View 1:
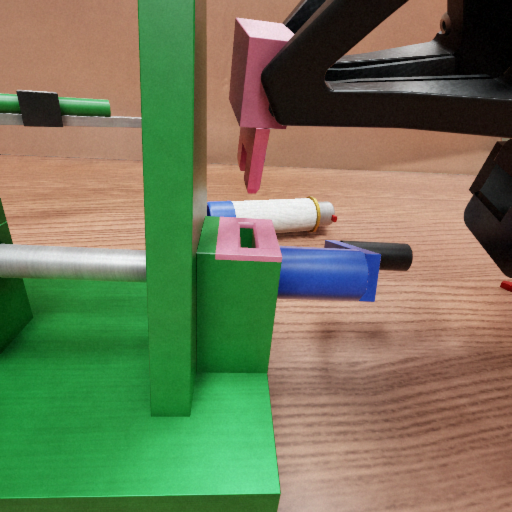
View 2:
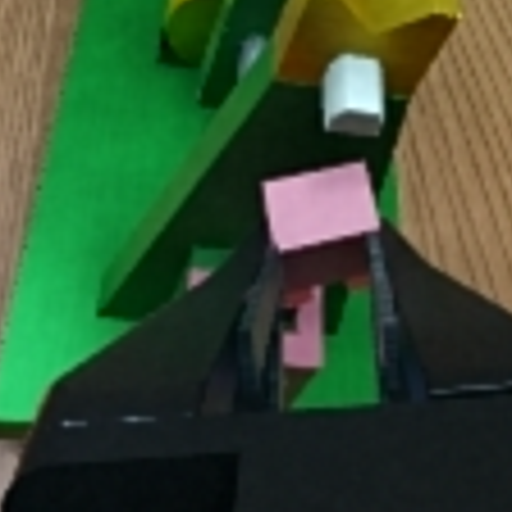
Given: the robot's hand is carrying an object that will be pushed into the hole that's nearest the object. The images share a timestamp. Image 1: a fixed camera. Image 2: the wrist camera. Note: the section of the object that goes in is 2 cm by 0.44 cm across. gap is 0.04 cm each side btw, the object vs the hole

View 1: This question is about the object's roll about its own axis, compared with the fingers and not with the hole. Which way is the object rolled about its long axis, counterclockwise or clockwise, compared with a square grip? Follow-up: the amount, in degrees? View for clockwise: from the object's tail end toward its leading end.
9° counterclockwise
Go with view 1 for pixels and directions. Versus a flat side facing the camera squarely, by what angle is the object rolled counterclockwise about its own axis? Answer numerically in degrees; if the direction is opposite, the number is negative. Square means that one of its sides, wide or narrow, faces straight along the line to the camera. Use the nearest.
+15
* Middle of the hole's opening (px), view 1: (247, 234)
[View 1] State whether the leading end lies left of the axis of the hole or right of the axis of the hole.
Left
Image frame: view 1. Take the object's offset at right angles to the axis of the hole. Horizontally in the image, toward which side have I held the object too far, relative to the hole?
The left.
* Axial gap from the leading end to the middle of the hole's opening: 15.5 mm
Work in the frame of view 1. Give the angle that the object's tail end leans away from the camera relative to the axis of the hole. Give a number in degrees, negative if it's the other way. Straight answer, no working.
-18
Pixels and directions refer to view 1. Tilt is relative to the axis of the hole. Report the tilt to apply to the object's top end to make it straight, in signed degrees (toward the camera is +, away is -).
-18°
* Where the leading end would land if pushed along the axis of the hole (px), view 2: (311, 317)
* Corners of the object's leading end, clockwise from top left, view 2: (285, 292), (369, 272), (373, 289), (288, 309)
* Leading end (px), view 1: (246, 179)
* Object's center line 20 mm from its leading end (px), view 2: (325, 256)
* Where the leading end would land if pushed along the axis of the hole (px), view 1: (244, 220)
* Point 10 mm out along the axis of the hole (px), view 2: (266, 299)
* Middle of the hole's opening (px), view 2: (256, 317)
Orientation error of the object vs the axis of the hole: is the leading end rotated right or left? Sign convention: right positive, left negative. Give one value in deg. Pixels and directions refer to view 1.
-4
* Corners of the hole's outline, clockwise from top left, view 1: (239, 222), (254, 223), (257, 247), (239, 246)
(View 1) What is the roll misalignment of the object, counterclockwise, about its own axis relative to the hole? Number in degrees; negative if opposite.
+11
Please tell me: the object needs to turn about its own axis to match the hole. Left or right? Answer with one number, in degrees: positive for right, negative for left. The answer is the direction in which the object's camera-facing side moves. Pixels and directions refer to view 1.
-11
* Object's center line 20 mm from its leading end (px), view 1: (254, 123)
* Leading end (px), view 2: (329, 290)
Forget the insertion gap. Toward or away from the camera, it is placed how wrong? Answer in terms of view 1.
Too far away from the camera
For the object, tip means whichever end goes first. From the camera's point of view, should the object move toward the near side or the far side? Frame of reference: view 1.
Toward the near side.
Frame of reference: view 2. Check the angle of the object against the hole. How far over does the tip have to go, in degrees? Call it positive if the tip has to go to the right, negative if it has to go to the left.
-18°
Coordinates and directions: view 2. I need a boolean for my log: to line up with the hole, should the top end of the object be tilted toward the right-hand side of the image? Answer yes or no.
yes
